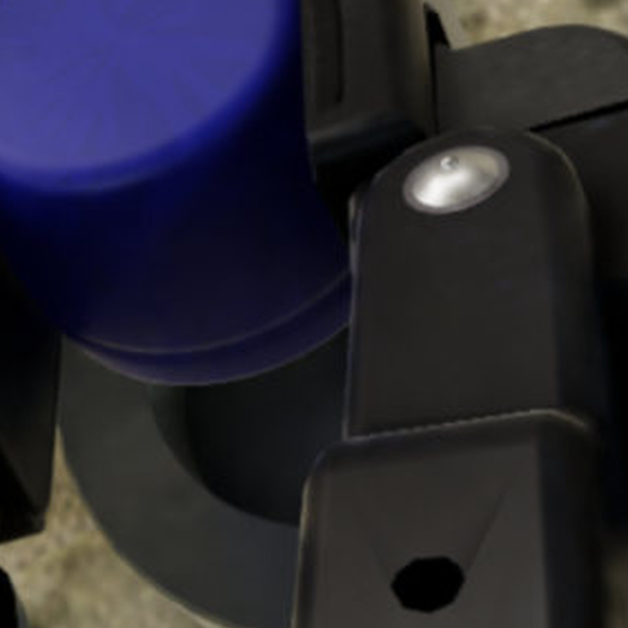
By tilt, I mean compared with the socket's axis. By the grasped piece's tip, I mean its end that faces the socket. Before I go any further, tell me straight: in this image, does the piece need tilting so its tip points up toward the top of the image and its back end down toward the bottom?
Yes
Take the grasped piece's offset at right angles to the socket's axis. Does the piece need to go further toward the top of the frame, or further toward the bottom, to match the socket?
Further toward the top
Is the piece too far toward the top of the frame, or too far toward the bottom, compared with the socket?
Too far toward the bottom
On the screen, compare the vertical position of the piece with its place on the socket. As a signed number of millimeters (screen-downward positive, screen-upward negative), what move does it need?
-1.6 mm
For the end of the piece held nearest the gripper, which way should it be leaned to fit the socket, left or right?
right
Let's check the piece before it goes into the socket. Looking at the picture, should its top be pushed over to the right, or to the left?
Right
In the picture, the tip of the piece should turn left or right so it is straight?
left
